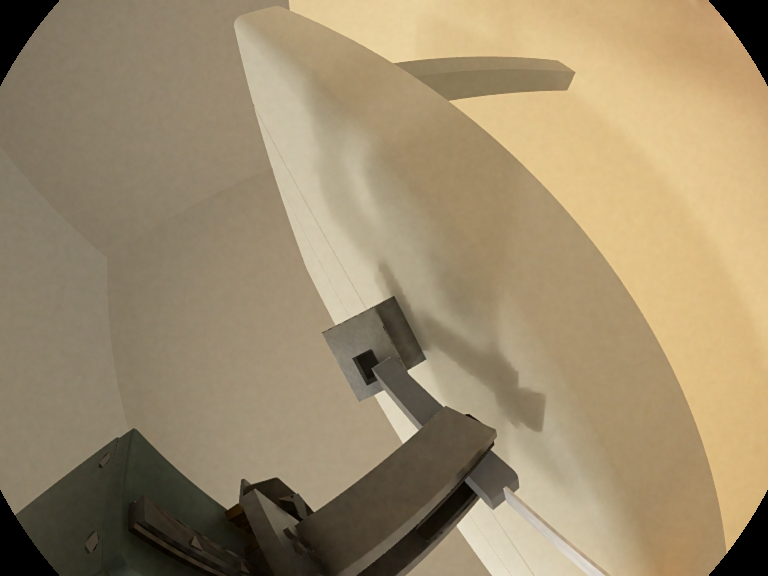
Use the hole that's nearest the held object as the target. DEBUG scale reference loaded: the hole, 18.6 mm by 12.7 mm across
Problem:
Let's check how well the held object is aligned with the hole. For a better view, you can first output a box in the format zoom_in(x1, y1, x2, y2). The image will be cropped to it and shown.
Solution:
zoom_in(300, 310, 430, 440)
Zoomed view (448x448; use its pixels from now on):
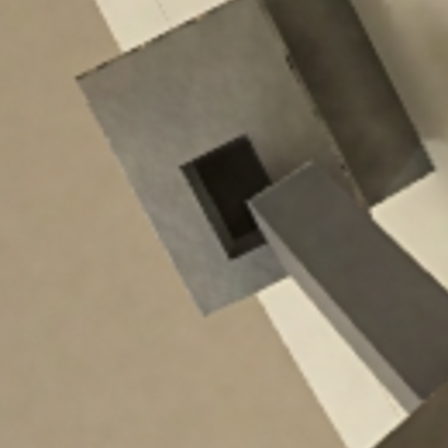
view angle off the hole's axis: 13°
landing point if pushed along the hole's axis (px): (290, 201)
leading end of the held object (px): (290, 208)
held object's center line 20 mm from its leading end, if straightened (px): (291, 240)

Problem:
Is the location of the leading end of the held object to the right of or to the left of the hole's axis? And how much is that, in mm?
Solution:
8.9 mm right

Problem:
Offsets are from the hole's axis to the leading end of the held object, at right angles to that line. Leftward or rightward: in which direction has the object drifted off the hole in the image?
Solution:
Rightward

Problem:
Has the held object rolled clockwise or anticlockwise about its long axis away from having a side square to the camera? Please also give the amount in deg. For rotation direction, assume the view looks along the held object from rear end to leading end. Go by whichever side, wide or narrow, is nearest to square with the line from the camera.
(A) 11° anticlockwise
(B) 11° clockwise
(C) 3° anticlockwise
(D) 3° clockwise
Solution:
B
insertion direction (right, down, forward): [-0.01, 0.04, 1.00]
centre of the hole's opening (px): (237, 198)

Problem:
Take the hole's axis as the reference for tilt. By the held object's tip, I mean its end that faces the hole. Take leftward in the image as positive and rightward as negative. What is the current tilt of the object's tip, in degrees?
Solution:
24°

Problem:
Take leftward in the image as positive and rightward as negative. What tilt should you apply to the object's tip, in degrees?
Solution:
-24°

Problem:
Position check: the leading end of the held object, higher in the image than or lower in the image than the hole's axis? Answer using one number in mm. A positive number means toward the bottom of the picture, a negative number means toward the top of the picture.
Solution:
0.6
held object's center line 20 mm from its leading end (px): (347, 269)

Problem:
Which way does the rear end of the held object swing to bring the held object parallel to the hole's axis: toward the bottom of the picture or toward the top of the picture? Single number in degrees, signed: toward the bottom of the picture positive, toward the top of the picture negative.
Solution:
-16

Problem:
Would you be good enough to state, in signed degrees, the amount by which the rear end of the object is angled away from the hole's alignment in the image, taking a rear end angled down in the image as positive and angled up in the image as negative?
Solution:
+16°
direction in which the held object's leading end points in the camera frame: [-0.41, -0.23, 0.88]
